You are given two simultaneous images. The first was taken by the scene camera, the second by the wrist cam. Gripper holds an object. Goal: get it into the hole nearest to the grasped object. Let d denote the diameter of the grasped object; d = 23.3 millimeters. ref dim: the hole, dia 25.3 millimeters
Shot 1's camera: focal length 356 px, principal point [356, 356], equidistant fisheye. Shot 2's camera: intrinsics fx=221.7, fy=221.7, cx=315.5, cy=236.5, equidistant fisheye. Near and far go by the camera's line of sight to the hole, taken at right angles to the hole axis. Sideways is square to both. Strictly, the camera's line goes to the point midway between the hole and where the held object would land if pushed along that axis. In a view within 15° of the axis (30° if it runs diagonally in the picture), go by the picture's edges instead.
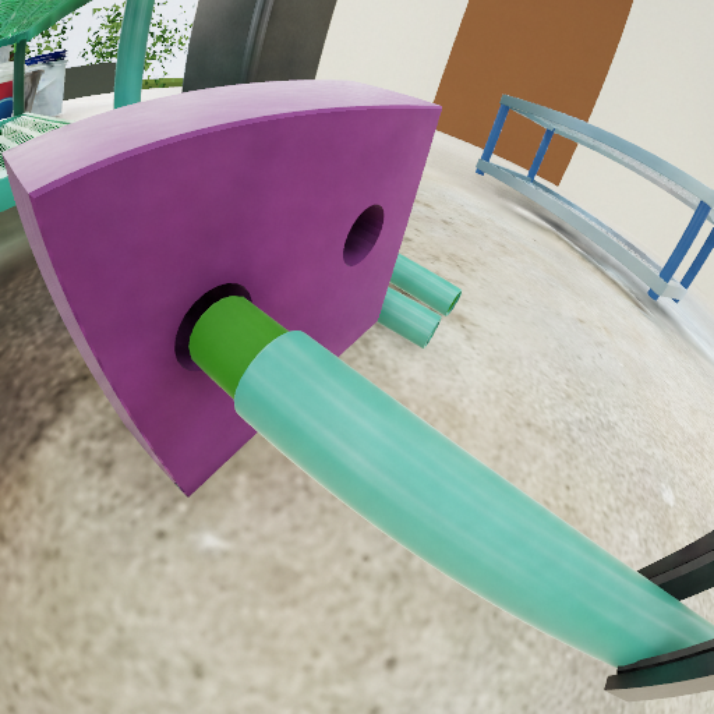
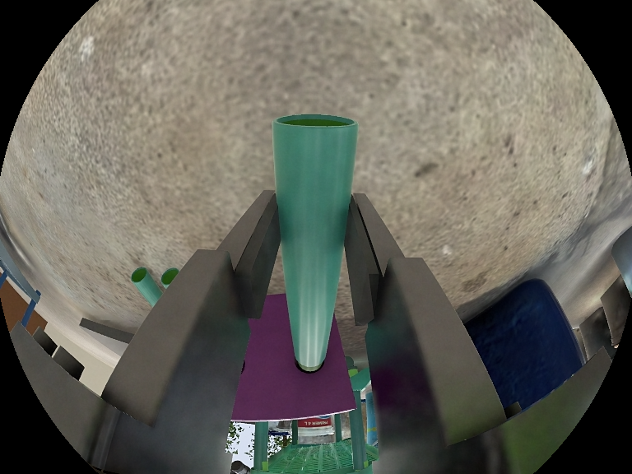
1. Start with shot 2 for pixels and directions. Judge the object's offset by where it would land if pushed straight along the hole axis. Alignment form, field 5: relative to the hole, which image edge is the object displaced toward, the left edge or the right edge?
Right edge

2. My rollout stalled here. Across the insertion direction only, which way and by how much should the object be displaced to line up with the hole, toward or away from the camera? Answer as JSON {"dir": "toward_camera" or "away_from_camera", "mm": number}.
{"dir": "away_from_camera", "mm": 2}

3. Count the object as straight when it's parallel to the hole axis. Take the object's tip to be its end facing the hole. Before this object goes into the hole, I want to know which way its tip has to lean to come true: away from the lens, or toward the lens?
Away from the lens

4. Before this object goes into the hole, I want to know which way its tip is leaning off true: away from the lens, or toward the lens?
Toward the lens

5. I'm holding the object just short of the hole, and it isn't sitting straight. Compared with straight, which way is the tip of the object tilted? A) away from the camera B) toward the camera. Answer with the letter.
B
